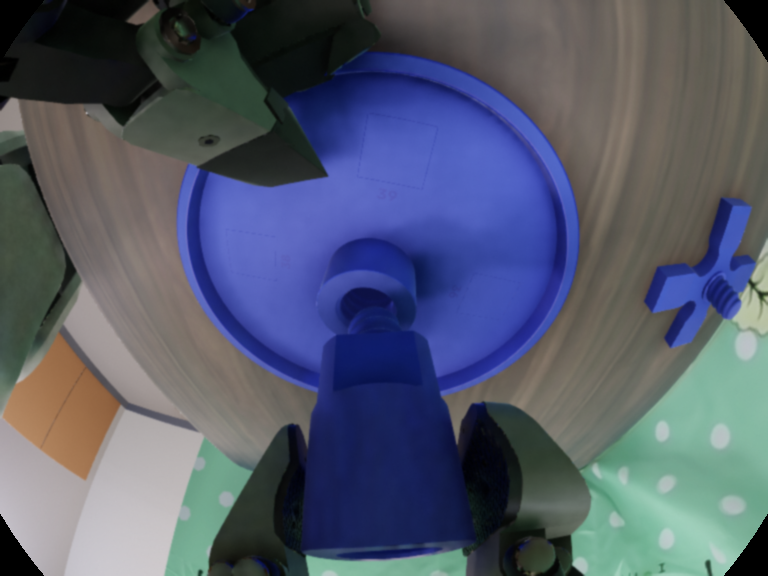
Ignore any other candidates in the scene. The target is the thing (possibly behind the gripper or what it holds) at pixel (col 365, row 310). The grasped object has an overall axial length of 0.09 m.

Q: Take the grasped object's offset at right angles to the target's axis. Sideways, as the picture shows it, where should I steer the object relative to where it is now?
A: Further left

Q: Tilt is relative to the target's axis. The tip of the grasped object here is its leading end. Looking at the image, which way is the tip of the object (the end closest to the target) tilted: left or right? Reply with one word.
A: left

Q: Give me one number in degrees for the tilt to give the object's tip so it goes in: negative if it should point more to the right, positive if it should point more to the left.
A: -6°

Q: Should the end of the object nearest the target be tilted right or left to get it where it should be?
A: right

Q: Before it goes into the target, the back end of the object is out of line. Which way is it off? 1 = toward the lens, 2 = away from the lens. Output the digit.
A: 1

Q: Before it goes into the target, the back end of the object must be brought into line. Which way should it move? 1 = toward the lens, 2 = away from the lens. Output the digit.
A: 2

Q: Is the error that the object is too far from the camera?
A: Yes

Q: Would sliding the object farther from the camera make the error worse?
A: Yes
